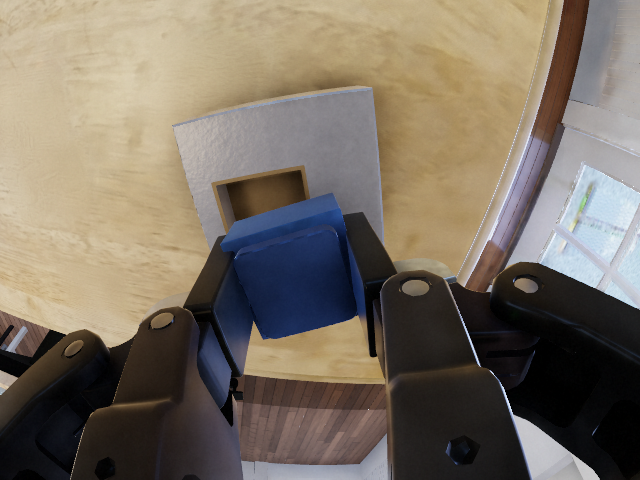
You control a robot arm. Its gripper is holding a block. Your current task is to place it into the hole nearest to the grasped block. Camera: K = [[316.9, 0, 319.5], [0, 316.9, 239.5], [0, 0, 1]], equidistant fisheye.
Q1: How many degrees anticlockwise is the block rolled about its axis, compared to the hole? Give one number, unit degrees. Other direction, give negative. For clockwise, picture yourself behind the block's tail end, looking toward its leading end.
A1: 7

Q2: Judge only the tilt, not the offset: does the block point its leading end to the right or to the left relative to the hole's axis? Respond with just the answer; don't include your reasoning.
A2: Right

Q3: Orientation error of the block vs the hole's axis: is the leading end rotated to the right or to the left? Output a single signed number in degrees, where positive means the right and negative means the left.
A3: 2

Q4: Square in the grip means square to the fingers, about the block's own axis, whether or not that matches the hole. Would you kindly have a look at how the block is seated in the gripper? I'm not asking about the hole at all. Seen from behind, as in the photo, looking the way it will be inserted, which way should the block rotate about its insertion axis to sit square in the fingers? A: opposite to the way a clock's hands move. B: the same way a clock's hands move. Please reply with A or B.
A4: B

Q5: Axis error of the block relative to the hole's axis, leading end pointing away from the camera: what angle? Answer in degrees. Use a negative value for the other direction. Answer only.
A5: 9

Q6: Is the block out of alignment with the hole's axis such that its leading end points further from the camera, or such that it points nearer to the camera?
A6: Further

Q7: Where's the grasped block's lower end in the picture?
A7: [297, 253]

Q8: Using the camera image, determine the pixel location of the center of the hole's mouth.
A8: [266, 216]

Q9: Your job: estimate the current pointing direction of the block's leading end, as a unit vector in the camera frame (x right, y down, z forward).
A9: [-0.06, -0.35, 0.94]

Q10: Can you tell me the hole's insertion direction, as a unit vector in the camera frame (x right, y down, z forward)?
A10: [-0.08, -0.49, 0.87]

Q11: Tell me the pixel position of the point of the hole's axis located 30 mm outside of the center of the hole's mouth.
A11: [259, 257]

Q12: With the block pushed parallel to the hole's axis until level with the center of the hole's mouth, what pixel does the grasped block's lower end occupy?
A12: [296, 215]
